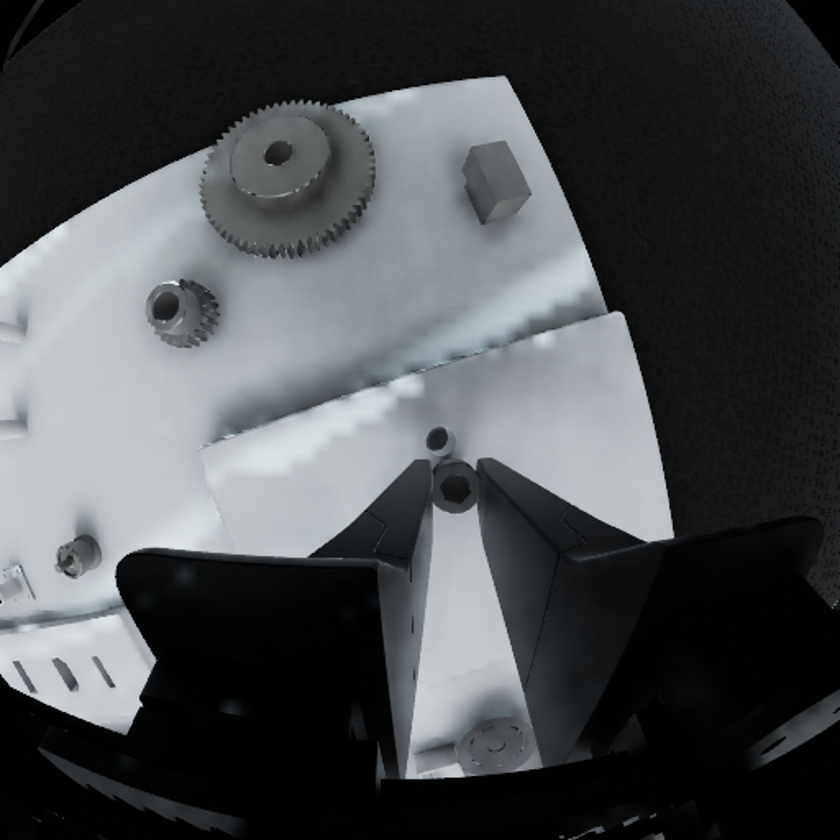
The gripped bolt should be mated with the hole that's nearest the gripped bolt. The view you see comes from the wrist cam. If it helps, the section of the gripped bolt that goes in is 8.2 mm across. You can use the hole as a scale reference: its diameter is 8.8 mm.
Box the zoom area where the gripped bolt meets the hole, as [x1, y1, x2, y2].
[370, 380, 540, 550]
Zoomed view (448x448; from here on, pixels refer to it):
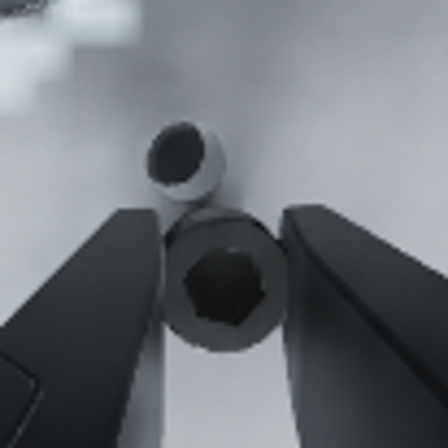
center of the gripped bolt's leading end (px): [203, 241]
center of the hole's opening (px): [185, 161]
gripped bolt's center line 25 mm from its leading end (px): [221, 279]
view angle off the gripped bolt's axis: 9°
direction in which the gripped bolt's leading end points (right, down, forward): [0.00, -0.02, 1.00]
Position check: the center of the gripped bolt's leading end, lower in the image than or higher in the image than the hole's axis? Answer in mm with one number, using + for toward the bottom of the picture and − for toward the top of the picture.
9
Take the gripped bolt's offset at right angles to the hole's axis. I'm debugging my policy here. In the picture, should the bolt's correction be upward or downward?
Upward
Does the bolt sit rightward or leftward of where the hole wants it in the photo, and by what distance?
Rightward, 2 mm
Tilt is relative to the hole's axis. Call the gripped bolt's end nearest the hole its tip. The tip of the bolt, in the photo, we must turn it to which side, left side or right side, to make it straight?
left
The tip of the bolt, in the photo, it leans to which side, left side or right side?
right
